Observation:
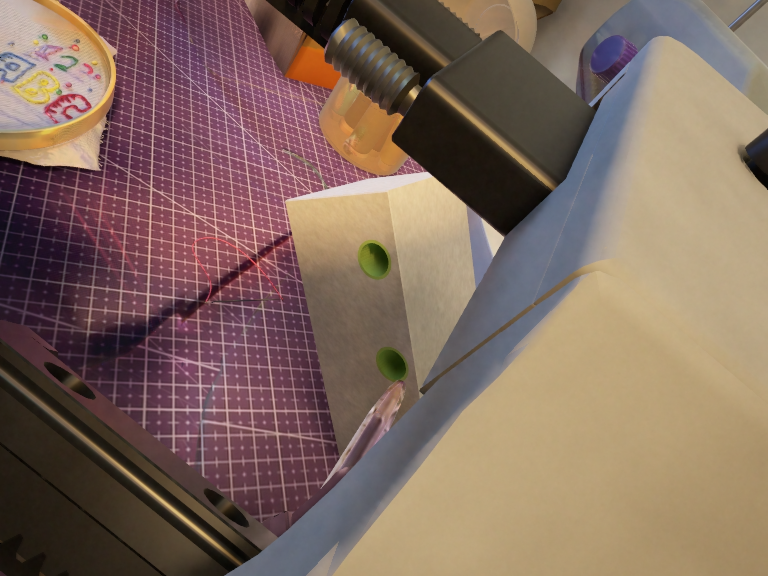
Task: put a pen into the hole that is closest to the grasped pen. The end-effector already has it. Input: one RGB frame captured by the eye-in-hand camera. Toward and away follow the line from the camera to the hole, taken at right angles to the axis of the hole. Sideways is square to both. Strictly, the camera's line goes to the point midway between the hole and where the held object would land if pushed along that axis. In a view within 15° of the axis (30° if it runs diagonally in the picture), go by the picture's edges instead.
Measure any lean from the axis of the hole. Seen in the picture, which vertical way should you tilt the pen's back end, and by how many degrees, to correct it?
Up, 14.8°
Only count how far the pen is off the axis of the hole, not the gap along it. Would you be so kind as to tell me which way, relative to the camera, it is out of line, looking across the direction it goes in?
Toward the camera
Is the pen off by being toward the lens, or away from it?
Toward the lens, 2 mm.
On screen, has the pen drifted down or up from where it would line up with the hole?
Down
